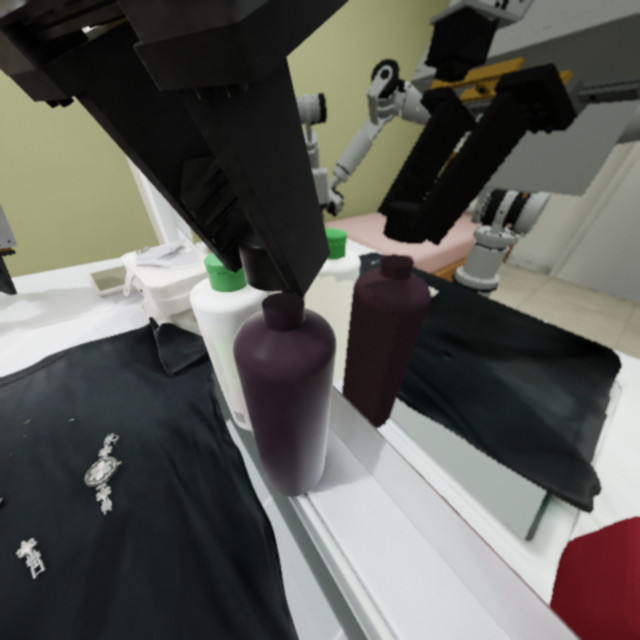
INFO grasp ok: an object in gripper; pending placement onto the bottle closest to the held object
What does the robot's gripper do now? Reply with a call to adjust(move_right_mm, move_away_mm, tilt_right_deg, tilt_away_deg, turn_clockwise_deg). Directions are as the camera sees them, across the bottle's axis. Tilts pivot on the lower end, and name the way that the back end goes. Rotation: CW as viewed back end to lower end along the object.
adjust(2.2, 0.2, 2, 3, 0)
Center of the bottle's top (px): (283, 303)
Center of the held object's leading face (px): (277, 275)
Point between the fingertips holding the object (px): (276, 261)
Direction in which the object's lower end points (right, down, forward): [0.00, 0.77, 0.64]
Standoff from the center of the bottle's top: 19 mm
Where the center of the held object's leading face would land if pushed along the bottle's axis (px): (279, 303)
